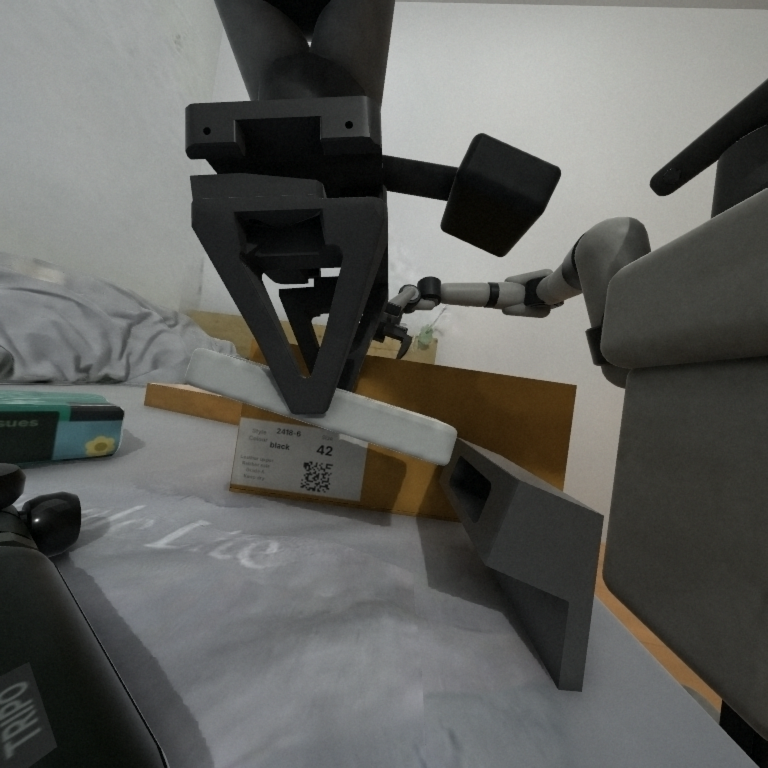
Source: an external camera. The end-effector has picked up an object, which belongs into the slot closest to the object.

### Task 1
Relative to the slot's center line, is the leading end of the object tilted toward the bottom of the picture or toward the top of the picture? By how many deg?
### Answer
up, 5°
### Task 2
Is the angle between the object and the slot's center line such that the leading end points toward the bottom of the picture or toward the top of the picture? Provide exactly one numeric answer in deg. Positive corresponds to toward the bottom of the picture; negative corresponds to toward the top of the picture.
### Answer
-5
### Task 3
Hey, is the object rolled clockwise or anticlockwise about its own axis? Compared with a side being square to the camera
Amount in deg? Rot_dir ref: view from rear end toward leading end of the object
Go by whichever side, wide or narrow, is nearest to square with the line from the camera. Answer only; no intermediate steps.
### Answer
clockwise, 5°
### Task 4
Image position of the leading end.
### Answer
(443, 440)
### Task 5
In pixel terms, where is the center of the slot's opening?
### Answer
(466, 483)
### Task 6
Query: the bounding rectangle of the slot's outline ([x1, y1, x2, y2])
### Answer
[448, 454, 493, 526]
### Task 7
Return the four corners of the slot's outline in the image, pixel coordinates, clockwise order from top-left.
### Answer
(460, 454), (493, 484), (475, 526), (448, 483)
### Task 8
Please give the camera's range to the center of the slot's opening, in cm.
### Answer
14.4 cm
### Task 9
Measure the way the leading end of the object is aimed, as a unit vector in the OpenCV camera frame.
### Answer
[0.95, 0.30, -0.02]
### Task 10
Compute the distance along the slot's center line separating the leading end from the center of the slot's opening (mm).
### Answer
18.4 mm
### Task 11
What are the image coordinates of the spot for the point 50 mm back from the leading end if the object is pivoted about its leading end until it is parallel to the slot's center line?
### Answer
(352, 401)
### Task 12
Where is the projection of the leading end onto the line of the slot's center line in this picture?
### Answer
(432, 469)
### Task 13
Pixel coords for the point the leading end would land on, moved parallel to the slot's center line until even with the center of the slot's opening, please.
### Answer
(478, 454)
